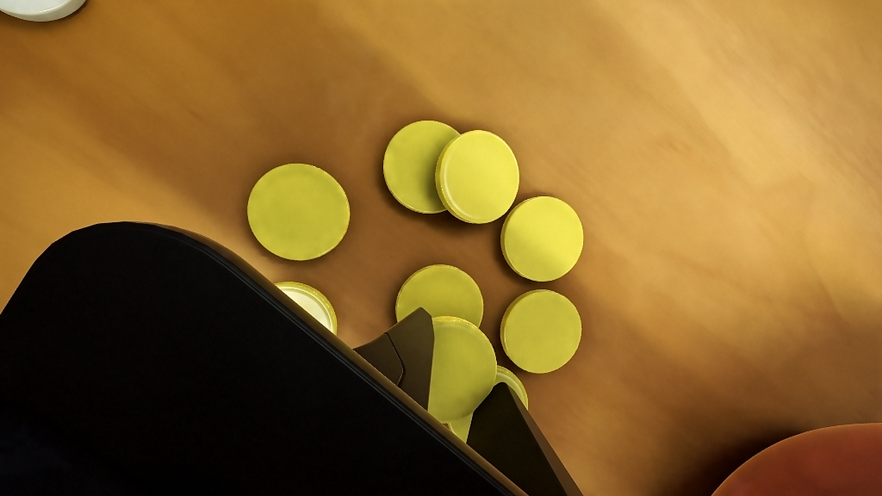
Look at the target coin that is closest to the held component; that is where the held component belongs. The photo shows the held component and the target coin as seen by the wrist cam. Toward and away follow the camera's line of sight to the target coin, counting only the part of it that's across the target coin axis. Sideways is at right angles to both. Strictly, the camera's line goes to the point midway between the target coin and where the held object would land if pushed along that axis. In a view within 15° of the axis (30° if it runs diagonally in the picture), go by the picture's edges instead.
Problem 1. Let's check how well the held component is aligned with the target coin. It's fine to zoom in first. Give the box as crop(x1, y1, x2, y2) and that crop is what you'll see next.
crop(300, 220, 570, 490)
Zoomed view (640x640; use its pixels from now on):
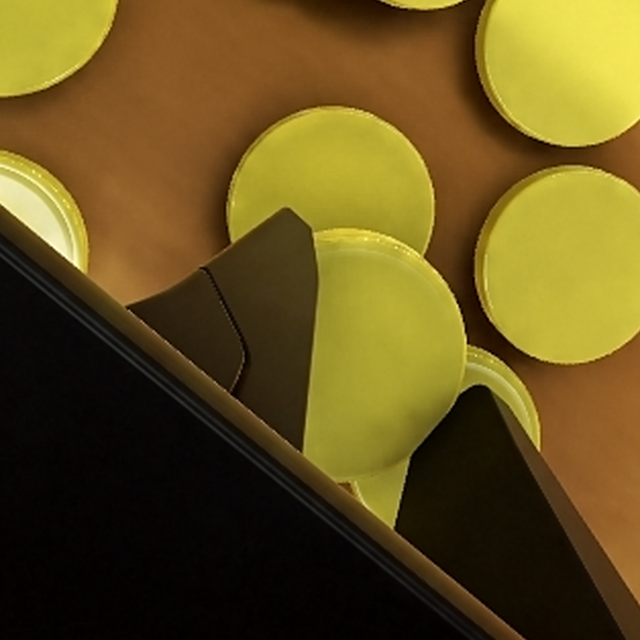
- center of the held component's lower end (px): (340, 348)
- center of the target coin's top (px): (334, 214)
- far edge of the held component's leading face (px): (397, 447)
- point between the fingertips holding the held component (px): (354, 330)
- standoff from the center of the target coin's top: 17 mm
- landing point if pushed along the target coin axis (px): (318, 300)

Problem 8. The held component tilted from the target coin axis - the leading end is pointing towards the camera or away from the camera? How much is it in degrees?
0°

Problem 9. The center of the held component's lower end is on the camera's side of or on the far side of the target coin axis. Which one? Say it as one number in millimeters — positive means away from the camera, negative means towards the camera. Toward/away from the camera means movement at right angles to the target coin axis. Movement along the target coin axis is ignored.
9

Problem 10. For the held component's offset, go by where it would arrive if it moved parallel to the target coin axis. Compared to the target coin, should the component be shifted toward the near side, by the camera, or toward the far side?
Toward the near side, 9 mm.
